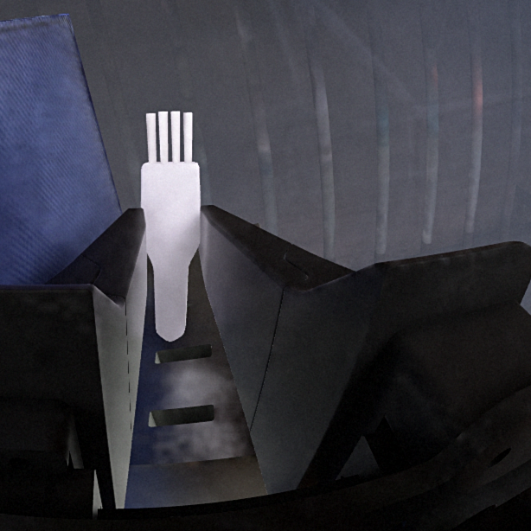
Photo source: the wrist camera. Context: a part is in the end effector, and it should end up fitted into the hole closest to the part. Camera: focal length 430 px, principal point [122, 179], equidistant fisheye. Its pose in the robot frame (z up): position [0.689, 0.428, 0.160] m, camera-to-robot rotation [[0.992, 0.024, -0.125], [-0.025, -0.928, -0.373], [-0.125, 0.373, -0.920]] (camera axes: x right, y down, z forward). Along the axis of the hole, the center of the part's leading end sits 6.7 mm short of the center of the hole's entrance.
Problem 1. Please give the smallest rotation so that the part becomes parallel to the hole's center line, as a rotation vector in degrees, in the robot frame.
[13, 3, 11]

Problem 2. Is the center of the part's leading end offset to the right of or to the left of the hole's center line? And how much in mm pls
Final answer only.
Left, 2 mm

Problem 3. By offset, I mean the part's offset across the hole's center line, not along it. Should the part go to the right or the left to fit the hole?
It should go to the right.

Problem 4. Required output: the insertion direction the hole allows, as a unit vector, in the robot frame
[0.23, -0.97, 0.00]

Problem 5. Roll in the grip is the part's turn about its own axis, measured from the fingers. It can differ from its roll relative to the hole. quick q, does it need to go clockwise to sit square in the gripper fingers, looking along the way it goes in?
no

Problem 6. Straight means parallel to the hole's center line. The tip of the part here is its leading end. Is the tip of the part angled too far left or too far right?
Too far left

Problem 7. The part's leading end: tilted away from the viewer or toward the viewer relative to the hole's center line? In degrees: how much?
Toward, 11°

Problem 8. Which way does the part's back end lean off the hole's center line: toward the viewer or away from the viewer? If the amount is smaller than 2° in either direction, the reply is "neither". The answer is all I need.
Away

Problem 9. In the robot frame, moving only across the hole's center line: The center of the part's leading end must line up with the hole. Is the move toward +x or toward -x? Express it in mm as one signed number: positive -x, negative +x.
-2

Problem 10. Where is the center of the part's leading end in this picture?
[170, 338]

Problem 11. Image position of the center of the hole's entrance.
[183, 353]

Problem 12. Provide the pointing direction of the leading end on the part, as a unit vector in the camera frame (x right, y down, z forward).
[0.03, 0.99, 0.14]

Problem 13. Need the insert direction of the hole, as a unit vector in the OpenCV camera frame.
[0.26, 0.91, 0.33]

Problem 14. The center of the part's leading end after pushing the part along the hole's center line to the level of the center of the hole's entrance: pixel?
[175, 354]

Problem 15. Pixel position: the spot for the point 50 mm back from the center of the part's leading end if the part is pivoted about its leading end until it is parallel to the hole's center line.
[125, 176]

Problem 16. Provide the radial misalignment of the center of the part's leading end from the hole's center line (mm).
2 mm
